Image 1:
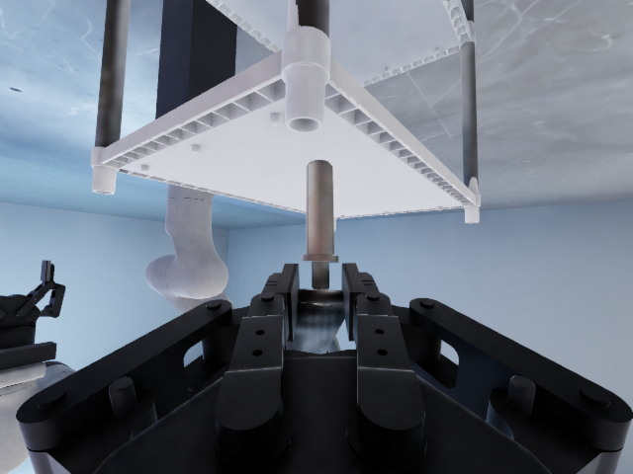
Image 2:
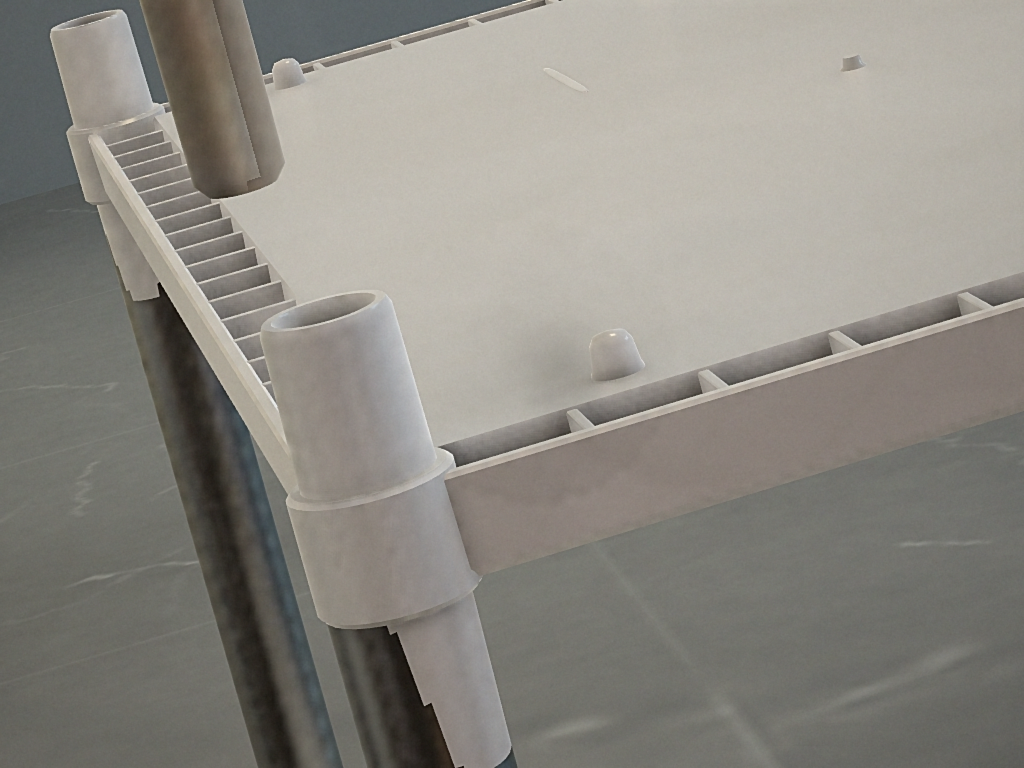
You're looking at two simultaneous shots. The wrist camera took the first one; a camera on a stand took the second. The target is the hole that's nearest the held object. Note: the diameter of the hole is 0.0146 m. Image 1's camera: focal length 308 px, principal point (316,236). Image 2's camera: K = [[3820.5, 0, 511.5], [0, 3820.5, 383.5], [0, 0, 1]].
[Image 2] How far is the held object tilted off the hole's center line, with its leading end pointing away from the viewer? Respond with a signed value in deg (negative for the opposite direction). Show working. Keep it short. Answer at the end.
Leading end at (242,189)
20 mm back along its center line: (208,57)
If it were straight, that would be at (206,58)
The difference has a component of 0.4 px away from the viewer
At about 0.93 px/mm, that's 0.4 / 0.93 = 0.4 mm
Its back end leans asin(0.4 / 20) = 1° that way, so its leading end points toward the viewer
Answer: -1

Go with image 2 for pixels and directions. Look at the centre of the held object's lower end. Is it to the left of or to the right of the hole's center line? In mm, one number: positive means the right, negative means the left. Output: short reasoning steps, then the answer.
Leading end at (242,189), hole at (323,310)
Gap along the axis ≈ 19.6 mm
Pushed straight in, it lands at (277,316)
Its miss has a component of 45.4 px to the left
Scale that way ≈ 6.81 px/mm
Offset = 45.4 / 6.81 = 6.7 mm
Answer: -6.7

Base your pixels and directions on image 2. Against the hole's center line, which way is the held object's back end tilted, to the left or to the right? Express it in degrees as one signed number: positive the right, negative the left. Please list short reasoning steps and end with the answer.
Leading end at (242,189)
20 mm back along its center line: (208,57)
If it were straight, that would be at (206,58)
The difference has a component of 2.6 px to the right
At about 6.89 px/mm, that's 2.6 / 6.89 = 0.4 mm
Its back end leans asin(0.4 / 20) = 1° that way, so its leading end points to the left
Answer: 1

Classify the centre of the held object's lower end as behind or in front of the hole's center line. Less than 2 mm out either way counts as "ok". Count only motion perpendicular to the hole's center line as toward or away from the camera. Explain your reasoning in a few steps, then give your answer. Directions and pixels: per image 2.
Image 2: leading end at (242,189), hole at (323,310)
Image 1: leading end at (319,162), hole at (304,125)
Let g be the gap along the axis, d the offset away from image 2's camera, and s the offset to the right in image 2
s ≈ -6.7 mm
In image 2 it looks 20.2 mm out along the axis: 0.98 g + 0.2 d = 20.2
In image 1 it looks 8.1 mm across the axis (right is positive): 0.58 d - 0.82 s = 8.1
Solving: g = 19.7 mm, d = 4.5 mm
Answer: behind

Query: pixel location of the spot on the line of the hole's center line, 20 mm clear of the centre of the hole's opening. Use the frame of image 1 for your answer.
(303,162)

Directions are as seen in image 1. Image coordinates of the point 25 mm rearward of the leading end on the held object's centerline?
(318,210)

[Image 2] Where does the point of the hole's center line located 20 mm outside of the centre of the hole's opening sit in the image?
(287,180)

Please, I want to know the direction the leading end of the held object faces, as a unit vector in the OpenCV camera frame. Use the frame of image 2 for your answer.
[0.23, 0.95, 0.21]

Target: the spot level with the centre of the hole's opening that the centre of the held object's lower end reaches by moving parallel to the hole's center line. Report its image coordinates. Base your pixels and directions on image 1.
(320,126)
